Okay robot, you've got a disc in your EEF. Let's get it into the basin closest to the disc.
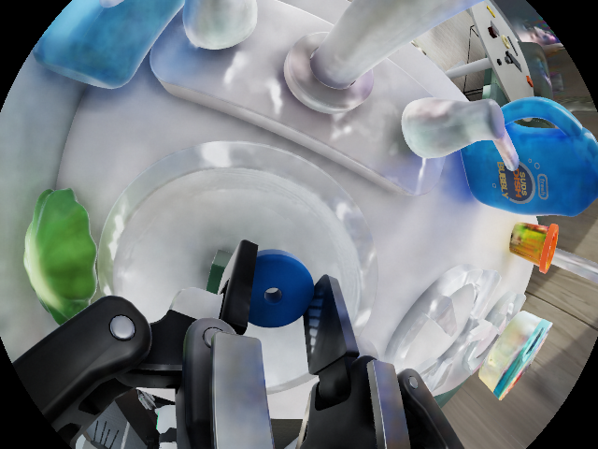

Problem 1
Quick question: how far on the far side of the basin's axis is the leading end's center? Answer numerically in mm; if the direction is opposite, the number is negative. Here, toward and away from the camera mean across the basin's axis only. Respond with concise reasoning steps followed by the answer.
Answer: Leading end at (270, 285), basin at (235, 310)
Gap along the axis ≈ 9.5 mm
Pushed straight in, it lands at (268, 276)
Its miss has a component of 32.8 px nearer to the camera
Scale that way ≈ 1.69 px/mm
Offset = 32.8 / 1.69 = 19.4 mm
=> -19.4

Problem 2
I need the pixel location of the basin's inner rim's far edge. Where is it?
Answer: (249, 389)

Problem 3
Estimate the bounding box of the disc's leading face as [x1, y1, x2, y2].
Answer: [231, 247, 309, 316]

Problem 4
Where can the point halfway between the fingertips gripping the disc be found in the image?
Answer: (281, 274)

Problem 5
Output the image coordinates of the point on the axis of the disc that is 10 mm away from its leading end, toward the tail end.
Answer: (273, 296)

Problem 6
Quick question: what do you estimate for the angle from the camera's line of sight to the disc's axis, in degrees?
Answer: 28°

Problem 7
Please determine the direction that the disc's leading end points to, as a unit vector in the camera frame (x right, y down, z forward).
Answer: [-0.21, -0.20, 0.96]
